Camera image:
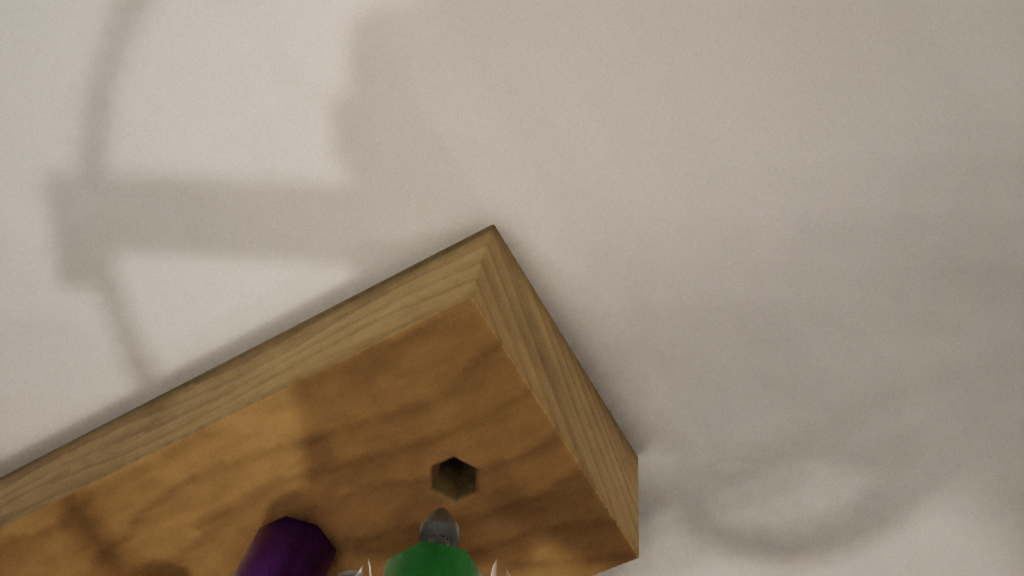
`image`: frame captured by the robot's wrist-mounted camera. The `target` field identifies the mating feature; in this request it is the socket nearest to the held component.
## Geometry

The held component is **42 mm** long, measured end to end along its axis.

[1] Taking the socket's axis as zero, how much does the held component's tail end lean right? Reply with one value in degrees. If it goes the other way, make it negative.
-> 4
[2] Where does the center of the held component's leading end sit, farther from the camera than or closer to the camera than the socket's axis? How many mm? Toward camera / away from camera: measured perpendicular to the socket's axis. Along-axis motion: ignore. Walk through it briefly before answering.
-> Leading end at [441, 513], socket at [454, 479]
Gap along the axis ≈ 11.0 mm
Pushed straight in, it lands at [455, 461]
Its miss has a component of 18.0 px closer to the camera
Scale that way ≈ 6.28 px/mm
Offset = 18.0 / 6.28 = 2.9 mm
Answer: Closer, 2.9 mm
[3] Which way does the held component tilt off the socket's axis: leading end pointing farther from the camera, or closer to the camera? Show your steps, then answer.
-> Leading end at [441, 513]
10 mm back along its center line: [436, 557]
If it were straight, that would be at [427, 567]
The difference has a component of 10.7 px closer to the camera
At about 6.97 px/mm, that's 10.7 / 6.97 = 1.5 mm
Its tail end leans asin(1.5 / 10) = 9° that way, so its leading end points farther from the camera
Answer: Farther
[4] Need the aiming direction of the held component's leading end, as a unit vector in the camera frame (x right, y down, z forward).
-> [0.00, -0.30, 0.95]
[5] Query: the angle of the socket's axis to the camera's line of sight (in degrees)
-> 36 deg
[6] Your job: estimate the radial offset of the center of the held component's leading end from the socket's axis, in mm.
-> 2.9 mm
